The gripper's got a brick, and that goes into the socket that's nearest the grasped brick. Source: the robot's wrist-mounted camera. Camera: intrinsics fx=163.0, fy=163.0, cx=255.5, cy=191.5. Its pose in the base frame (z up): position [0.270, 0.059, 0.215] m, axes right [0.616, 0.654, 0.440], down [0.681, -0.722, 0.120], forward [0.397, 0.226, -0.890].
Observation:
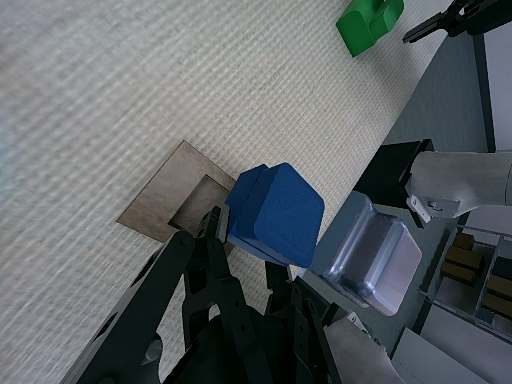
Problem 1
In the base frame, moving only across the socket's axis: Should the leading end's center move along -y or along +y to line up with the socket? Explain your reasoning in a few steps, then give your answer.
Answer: Move right ≈ -31.1 mm, along [0.69, 0.73, 0.00]
Move toward the bottom of the picture ≈ 2.4 mm, along [0.73, -0.69, 0.00]
y: -31.1 × 0.73 + 2.4 × -0.69 = -24.4 mm
So: -y

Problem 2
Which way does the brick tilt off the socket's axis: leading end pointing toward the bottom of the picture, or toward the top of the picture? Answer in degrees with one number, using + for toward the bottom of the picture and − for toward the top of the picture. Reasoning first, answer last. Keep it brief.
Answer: Leading end at (250, 216)
50 mm back along its center line: (288, 215)
If it were straight, that would be at (278, 233)
The difference has a component of 15.4 px toward the top of the picture
At about 1.29 px/mm, that's 15.4 / 1.29 = 11.9 mm
Its rear end leans asin(11.9 / 50) = 14° that way, so its leading end points toward the bottom of the picture
So: 14

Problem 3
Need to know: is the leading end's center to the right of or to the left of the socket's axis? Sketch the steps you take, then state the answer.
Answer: Leading end at (250, 216), socket at (212, 213)
Gap along the axis ≈ 35.8 mm
Pushed straight in, it lands at (238, 208)
Its miss has a component of 26.4 px right
Scale that way ≈ 0.85 px/mm
Offset = 26.4 / 0.85 = 31.1 mm
So: Right

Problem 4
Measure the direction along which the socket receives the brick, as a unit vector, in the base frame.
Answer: [0.00, 0.00, -1.00]

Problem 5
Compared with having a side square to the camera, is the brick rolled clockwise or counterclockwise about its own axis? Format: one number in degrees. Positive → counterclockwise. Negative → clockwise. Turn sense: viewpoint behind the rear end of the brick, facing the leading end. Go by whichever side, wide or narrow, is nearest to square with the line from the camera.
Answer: -31

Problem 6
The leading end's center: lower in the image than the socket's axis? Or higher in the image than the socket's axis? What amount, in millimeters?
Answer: Higher, 2.4 mm

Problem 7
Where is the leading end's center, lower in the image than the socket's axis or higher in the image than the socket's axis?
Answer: Higher

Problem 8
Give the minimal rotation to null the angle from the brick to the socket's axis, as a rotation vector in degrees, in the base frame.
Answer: [18, 2, 0]

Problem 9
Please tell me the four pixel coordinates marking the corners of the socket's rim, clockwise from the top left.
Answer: (205, 173), (248, 205), (218, 250), (167, 223)

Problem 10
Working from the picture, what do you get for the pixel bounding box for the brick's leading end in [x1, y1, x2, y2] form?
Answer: [208, 173, 280, 259]

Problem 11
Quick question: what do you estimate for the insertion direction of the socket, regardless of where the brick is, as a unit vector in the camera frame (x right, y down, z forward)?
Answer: [-0.44, -0.12, 0.89]

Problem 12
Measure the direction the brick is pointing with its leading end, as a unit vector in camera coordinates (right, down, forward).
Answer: [-0.60, 0.13, 0.79]

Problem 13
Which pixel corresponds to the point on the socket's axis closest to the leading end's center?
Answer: (219, 222)
